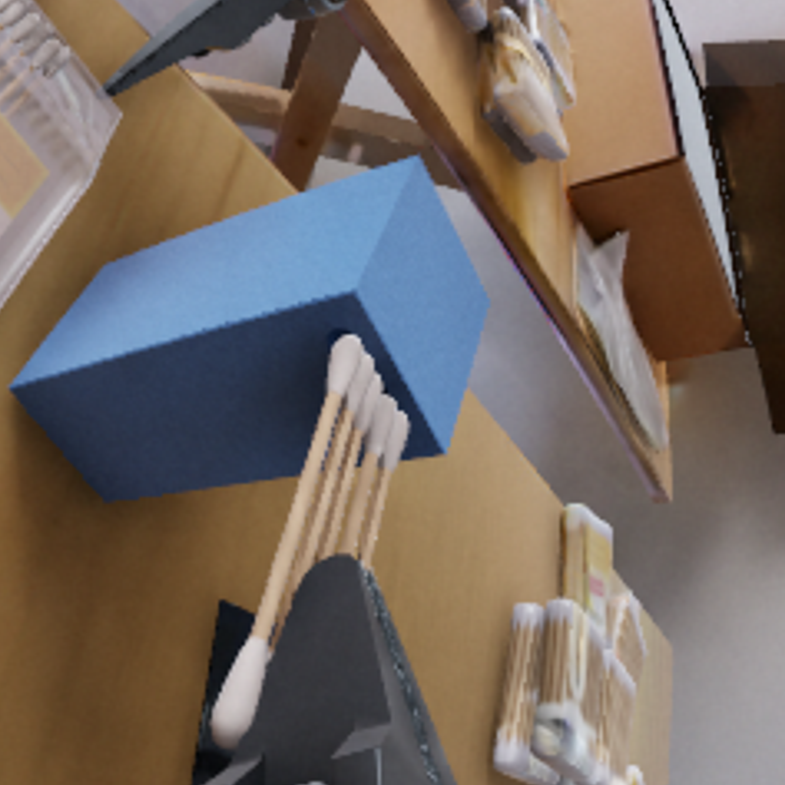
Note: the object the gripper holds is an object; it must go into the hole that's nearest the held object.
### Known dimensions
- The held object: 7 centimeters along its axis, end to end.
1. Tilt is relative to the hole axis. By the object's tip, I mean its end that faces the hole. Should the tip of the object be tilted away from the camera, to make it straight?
No
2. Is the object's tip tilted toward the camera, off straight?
No.
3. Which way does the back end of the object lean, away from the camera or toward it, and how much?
Toward the camera, 4 degrees.
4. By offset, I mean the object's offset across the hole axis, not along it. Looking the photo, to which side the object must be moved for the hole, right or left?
Left
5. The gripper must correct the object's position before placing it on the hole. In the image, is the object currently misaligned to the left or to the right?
To the right
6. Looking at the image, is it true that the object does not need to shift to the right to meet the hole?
Yes
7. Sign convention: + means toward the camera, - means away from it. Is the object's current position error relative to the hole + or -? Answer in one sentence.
The error is +.
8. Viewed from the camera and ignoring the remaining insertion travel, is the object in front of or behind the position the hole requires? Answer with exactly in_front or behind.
in_front
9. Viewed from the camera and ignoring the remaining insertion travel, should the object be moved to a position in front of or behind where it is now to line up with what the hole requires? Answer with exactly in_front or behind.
behind
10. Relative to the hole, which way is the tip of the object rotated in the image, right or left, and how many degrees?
Left, 5 degrees
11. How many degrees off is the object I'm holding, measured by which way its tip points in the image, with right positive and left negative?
-5°
